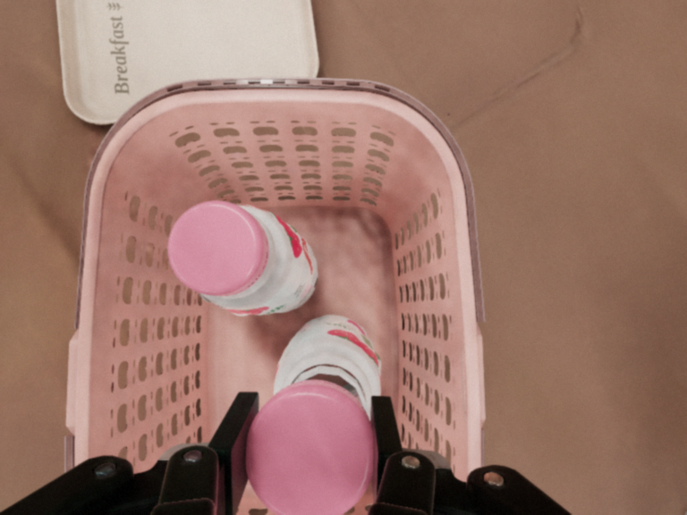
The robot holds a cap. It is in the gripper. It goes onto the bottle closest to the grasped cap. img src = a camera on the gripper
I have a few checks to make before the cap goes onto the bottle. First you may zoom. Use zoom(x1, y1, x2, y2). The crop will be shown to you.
zoom(220, 265, 470, 515)
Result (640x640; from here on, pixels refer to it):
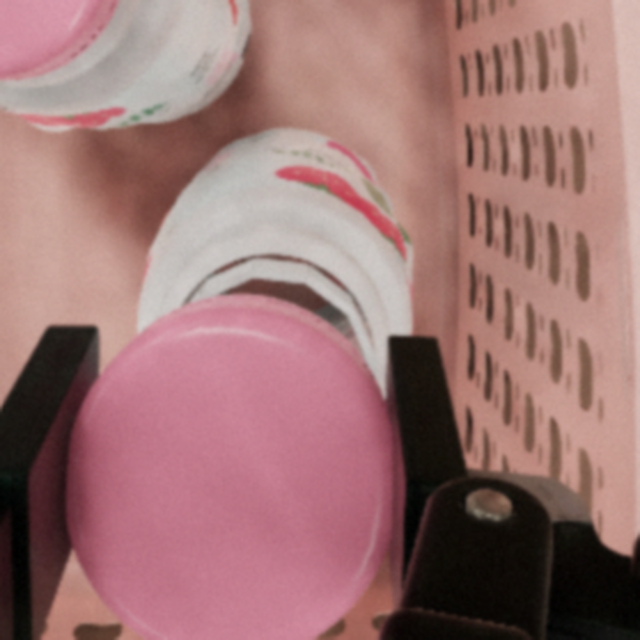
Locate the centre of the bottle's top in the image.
[268, 380]
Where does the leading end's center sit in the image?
[238, 453]
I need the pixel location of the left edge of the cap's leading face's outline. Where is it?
[83, 453]
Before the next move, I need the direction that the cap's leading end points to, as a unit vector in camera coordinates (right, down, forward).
[-0.01, 0.17, 0.99]
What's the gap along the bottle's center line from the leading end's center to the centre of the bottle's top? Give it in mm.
Hard to tell when looking along the axis: probably 17 to 37 mm. A side view would settle it.
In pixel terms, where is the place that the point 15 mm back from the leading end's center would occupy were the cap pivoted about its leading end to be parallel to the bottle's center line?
[230, 492]
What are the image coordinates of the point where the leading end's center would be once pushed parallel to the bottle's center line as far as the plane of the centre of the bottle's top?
[251, 390]
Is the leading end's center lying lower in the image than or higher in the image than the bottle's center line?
lower
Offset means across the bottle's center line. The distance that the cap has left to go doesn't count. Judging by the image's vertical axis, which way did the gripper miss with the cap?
Down
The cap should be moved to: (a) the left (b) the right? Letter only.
b
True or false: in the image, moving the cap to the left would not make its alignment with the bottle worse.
False
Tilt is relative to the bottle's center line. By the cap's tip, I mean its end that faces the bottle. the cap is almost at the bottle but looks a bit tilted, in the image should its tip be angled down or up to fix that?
its tip should be angled up.
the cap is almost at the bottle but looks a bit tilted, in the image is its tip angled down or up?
its tip is angled down.
